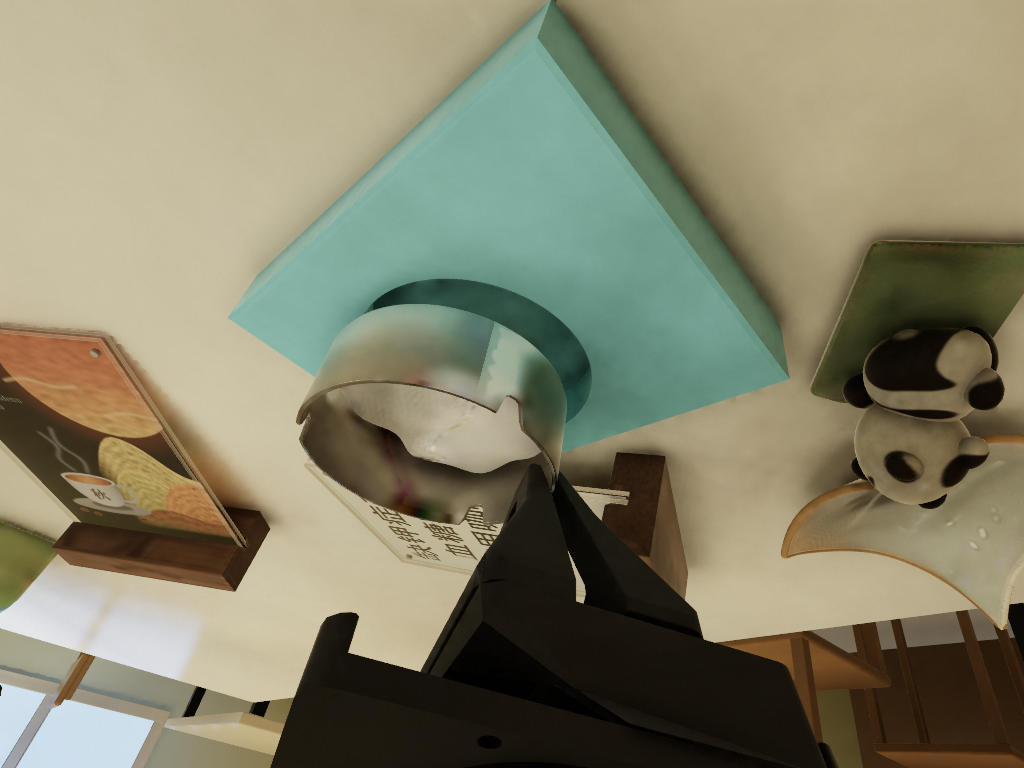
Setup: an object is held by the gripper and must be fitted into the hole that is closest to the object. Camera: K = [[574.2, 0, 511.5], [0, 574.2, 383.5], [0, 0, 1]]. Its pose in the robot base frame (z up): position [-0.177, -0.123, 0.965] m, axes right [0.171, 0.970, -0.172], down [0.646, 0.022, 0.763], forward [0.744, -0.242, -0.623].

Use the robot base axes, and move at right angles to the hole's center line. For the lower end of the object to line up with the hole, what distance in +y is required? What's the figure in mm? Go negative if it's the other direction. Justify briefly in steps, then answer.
Move right ≈ 6.1 mm, along [0.41, 0.91, 0.00]
Move away from the camera ≈ -0.1 mm, along [0.91, -0.41, 0.00]
y: 6.1 × 0.91 + -0.1 × -0.41 = 5.6 mm
Answer: 5.6
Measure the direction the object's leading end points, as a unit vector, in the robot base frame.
[-0.01, 0.00, -1.00]
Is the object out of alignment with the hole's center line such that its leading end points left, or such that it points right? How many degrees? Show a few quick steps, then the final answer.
Leading end at (448, 389)
30 mm back along its center line: (426, 464)
If it were straight, that would be at (425, 464)
The difference has a component of 0.7 px right
At about 3.25 px/mm, that's 0.7 / 3.25 = 0.2 mm
Its tail end leans asin(0.2 / 30) = 0° that way
Answer: 0°
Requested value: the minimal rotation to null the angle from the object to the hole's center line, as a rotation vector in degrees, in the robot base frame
[0, 0, 0]
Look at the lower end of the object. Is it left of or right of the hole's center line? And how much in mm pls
left, 6.1 mm
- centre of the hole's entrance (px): (472, 371)
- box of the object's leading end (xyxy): [333, 301, 566, 454]
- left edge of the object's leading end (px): (332, 356)
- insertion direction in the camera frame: [0.17, -0.76, 0.62]
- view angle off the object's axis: 54°
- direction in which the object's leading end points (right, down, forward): [0.17, -0.77, 0.62]
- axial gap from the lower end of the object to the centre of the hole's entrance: 10.8 mm
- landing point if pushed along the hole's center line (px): (456, 366)
